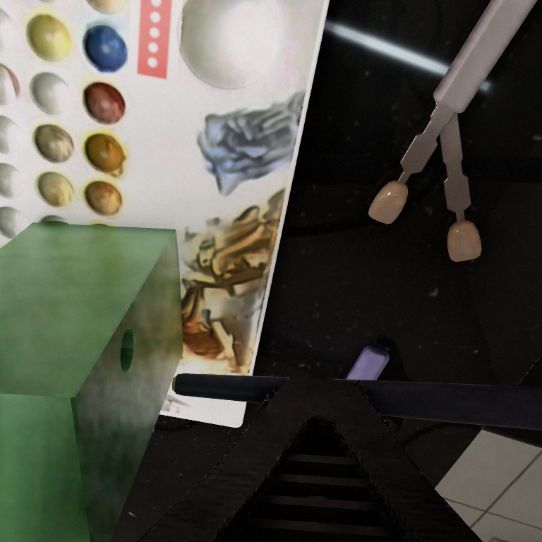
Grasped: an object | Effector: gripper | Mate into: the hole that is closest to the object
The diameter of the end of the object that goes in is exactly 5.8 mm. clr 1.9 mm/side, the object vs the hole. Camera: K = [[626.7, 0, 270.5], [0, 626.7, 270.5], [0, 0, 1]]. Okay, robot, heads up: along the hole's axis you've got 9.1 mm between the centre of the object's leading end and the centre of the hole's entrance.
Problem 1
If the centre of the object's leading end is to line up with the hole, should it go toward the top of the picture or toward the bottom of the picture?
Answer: up
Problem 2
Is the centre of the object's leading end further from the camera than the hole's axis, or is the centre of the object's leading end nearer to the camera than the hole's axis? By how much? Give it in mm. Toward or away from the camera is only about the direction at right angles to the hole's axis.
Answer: 7.5 mm further
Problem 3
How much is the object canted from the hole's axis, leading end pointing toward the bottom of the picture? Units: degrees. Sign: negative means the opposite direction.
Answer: 0
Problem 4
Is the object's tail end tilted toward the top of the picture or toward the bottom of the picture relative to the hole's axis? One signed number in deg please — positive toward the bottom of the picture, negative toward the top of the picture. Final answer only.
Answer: 0
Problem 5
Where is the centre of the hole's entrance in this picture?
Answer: [127, 350]
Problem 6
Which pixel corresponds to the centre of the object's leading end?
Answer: [173, 383]
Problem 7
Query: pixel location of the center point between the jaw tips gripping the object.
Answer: [320, 393]
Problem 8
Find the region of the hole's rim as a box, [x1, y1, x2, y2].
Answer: [120, 328, 133, 372]
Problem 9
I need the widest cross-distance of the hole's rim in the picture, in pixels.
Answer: 45
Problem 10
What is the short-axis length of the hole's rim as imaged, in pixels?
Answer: 12
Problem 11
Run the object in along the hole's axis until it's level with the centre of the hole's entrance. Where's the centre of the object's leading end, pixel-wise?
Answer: [133, 381]
